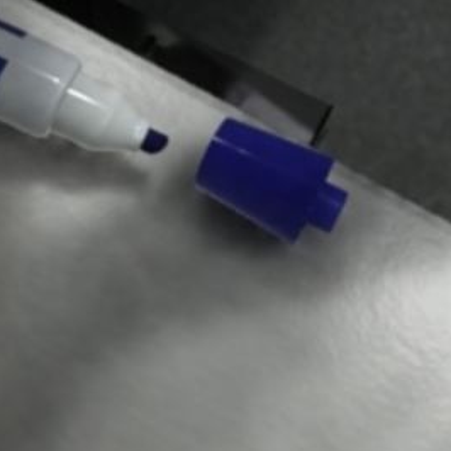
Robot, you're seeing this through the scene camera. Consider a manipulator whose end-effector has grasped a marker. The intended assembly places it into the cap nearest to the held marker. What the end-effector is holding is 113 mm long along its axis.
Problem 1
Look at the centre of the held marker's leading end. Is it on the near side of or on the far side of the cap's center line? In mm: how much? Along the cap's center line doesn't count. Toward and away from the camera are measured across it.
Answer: Can't tell exactly from this view: somewhere between 13.0 mm to the near side and 3.0 mm to the near side. A closer look or another angle would help.
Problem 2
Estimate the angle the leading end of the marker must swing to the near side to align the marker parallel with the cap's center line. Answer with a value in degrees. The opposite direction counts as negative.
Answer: 16.0
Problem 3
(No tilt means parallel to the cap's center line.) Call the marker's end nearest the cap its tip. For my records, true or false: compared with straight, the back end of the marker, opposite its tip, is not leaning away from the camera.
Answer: True
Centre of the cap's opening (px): (211, 151)
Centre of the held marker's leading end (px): (166, 145)
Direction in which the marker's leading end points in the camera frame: [0.89, 0.44, 0.10]
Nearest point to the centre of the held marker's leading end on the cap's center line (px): (177, 134)
